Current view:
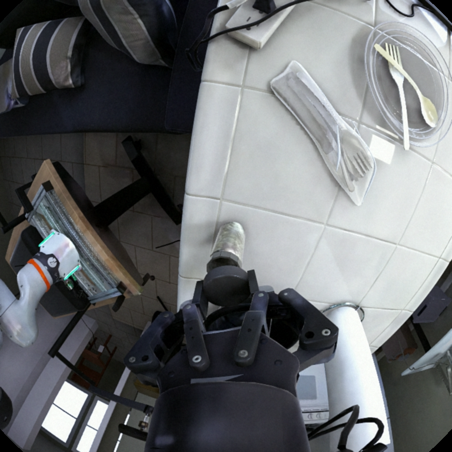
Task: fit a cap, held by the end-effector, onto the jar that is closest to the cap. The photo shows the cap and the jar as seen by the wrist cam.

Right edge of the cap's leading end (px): (249,283)
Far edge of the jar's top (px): (220,283)
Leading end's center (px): (226,282)
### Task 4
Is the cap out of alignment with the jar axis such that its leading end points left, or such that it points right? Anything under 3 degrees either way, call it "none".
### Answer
Left
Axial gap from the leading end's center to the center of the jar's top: 29.7 mm
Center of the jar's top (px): (223,270)
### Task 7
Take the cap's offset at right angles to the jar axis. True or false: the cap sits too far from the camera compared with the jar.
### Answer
False
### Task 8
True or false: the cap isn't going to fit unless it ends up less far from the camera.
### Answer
False
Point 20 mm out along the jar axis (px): (220,282)
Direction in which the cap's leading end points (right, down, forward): [-0.06, -0.52, 0.85]
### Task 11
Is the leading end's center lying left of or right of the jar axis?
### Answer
Right
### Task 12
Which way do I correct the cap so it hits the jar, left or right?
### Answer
left
